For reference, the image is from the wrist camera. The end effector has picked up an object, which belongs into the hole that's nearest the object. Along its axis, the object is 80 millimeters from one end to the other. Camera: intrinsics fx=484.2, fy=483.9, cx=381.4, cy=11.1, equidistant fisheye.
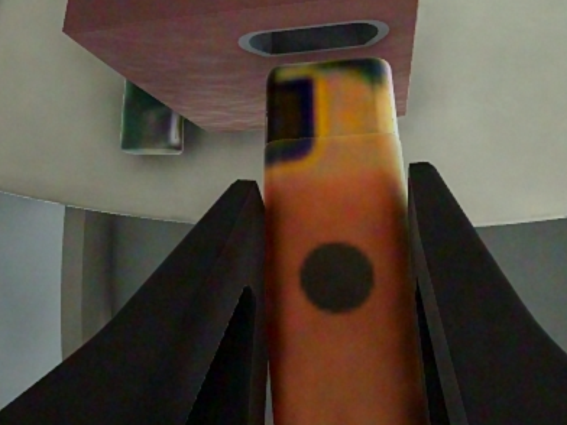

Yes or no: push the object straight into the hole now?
No. Swing the object's rear end 9 deg away from the viewer, pivoting on its leading end. Shift the object 2 mm to the left and 2 mm toward the viewer. Then push it straight in.
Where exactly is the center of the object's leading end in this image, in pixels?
(328, 71)
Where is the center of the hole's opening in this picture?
(313, 39)
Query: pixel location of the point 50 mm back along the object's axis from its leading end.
(347, 364)
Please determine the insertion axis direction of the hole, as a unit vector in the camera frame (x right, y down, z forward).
[-0.11, -0.89, 0.44]
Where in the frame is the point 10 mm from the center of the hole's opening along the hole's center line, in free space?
(317, 92)
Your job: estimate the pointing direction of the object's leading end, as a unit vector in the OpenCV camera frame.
[-0.09, -0.81, 0.58]
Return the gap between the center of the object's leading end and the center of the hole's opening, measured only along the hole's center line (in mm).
5 mm
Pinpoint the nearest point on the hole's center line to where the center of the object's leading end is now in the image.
(315, 67)
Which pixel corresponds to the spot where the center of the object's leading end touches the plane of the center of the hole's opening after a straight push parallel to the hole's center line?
(326, 43)
